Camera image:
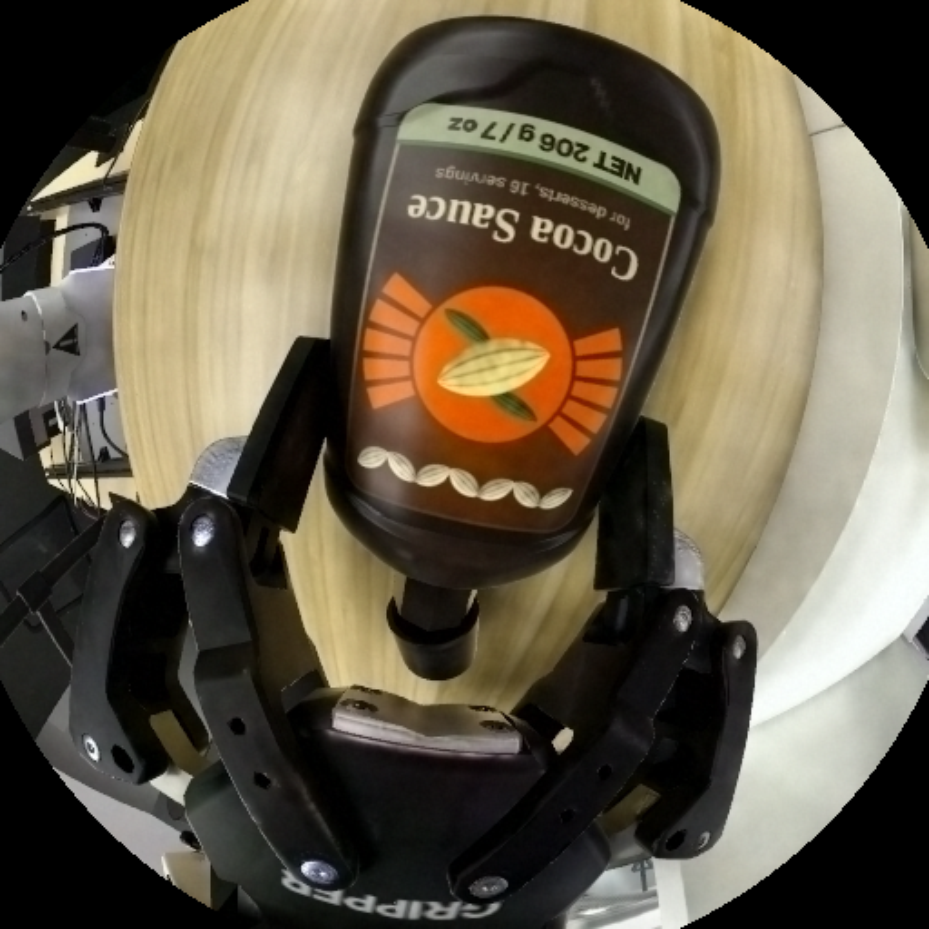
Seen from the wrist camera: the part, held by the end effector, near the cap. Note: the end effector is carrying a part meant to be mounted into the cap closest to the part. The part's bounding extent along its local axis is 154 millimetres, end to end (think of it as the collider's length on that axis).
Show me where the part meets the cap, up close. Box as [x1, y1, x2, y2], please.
[280, 280, 650, 650]
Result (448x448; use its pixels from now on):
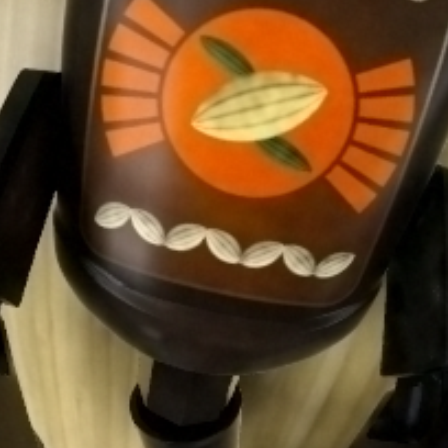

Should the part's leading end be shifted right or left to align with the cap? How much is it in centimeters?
0.0 cm

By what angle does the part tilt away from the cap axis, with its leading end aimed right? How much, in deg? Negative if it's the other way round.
-14

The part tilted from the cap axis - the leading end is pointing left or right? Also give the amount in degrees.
14° left

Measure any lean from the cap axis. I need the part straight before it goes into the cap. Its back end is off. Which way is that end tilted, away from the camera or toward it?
Toward the camera.

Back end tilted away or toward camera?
toward
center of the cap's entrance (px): (185, 398)
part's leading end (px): (184, 387)
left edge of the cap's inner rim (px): (135, 403)
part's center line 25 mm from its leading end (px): (201, 320)
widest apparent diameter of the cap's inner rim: 99 px
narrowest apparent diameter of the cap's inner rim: 72 px
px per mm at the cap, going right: 3.6
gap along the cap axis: 0.4 cm
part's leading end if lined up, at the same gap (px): (183, 387)
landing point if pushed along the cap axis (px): (186, 397)
